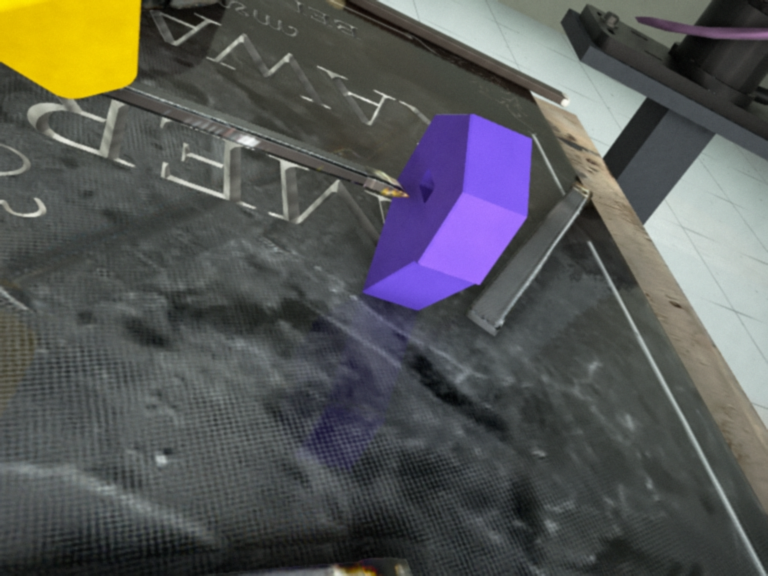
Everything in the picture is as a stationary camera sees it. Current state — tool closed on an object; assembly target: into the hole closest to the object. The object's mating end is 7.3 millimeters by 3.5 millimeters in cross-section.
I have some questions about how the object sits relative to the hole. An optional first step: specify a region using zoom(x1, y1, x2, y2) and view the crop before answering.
zoom(280, 110, 450, 280)
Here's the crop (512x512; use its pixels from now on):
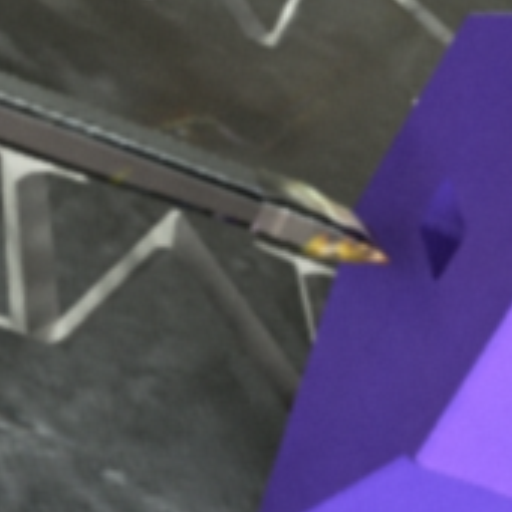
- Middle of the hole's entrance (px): (442, 227)
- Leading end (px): (378, 245)
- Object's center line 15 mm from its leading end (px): (204, 182)
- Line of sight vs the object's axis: 68°
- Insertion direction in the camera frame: [0.88, 0.29, 0.37]
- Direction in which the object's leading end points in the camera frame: [0.88, 0.27, 0.38]
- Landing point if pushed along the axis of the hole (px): (430, 265)
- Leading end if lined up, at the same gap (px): (390, 207)
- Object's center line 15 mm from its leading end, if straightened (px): (204, 179)

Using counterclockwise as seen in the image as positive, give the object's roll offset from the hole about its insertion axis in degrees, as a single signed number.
10

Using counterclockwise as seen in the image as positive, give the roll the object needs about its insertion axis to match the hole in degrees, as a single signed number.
-10

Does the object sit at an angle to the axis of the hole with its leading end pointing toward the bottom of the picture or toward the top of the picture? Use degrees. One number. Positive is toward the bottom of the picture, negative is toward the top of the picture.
-1

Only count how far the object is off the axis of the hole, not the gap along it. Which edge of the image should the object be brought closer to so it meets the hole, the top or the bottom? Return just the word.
top

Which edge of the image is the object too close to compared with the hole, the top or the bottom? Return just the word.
bottom

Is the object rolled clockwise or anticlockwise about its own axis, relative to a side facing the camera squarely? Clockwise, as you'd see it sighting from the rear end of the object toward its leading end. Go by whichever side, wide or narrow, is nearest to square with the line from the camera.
Clockwise

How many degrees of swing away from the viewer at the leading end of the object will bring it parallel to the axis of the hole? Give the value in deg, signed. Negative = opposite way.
-1
